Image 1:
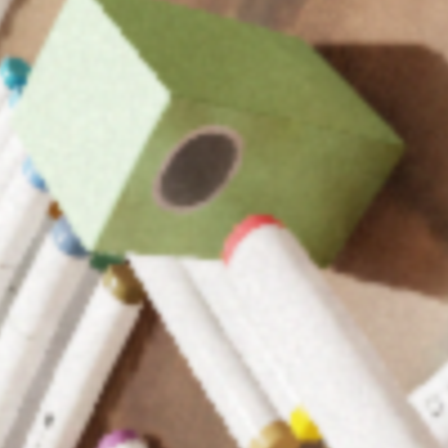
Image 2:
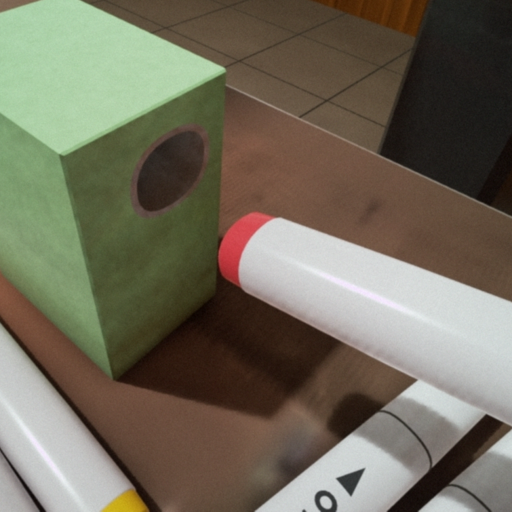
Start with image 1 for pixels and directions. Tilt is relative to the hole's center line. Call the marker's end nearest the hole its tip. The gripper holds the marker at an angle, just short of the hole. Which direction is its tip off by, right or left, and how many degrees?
Right, 3 degrees
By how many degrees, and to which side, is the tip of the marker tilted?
3° to the right
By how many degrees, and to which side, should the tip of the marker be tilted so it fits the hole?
3° to the left
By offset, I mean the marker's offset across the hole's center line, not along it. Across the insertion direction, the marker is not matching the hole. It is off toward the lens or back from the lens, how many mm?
Back from the lens, 4.9 mm.
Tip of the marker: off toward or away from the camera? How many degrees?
Away, 11°
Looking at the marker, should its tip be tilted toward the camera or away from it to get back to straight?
toward
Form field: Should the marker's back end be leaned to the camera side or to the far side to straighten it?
The back end should be leaned 11° to the far side.
